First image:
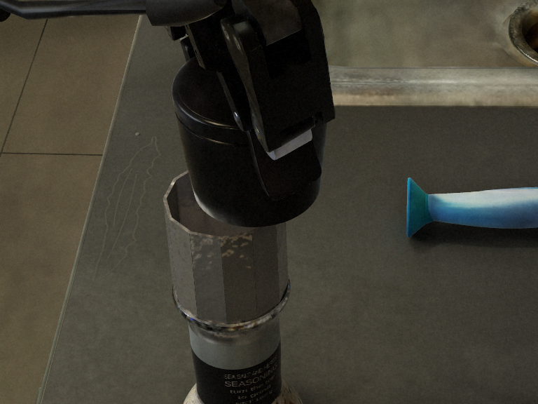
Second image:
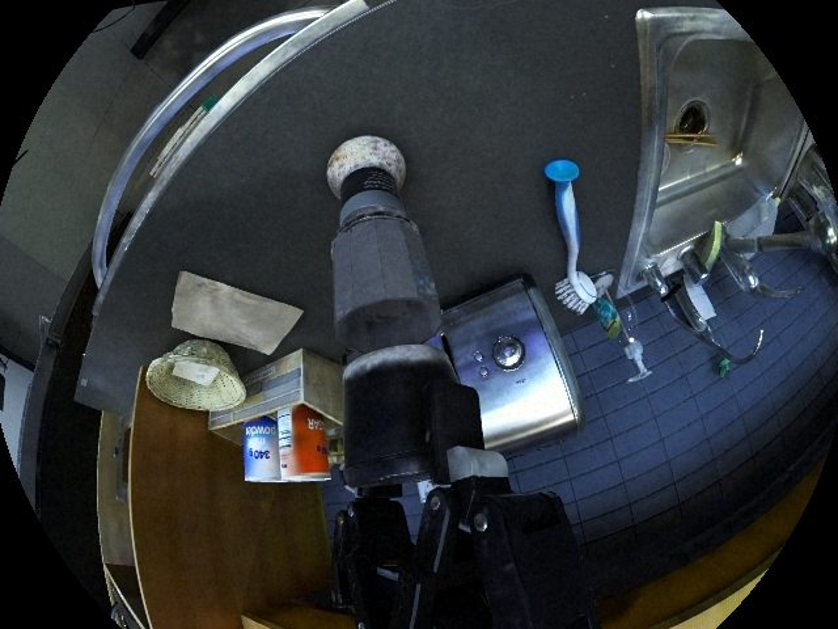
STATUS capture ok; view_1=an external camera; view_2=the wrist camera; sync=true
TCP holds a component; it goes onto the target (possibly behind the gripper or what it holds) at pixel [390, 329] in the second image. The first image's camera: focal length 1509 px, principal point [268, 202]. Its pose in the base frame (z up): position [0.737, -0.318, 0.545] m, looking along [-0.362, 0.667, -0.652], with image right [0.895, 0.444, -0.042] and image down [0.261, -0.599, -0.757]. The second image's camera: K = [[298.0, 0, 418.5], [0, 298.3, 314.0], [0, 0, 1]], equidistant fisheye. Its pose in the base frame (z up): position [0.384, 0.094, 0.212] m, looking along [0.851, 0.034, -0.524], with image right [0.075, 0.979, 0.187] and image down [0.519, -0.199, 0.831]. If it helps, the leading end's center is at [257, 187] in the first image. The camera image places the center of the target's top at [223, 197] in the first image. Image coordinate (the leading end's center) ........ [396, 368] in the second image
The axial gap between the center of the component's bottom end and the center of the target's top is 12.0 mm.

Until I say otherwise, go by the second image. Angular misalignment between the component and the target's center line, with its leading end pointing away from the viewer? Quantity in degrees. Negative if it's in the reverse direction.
0
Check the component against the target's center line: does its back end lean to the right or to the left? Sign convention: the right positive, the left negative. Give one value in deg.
0
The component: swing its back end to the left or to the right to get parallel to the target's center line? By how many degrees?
0°
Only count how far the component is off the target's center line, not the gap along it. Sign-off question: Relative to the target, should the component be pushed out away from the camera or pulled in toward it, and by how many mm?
In toward the camera, 17 mm
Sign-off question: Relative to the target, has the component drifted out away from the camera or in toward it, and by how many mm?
Out away from the camera, 17 mm
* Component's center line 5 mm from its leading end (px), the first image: [256, 178]
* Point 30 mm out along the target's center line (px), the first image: [218, 139]
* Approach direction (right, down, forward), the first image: [0.04, 0.76, 0.65]
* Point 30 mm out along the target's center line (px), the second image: [400, 394]
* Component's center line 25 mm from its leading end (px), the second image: [405, 419]
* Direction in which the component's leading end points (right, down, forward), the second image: [-0.20, -0.83, 0.53]
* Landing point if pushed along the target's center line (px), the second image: [392, 346]
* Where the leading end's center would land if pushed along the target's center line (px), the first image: [258, 210]
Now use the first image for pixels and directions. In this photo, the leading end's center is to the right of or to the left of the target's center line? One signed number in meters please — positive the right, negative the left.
+0.014
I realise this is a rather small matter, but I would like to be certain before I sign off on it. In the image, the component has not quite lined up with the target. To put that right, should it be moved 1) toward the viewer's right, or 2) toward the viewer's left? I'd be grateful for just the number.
2
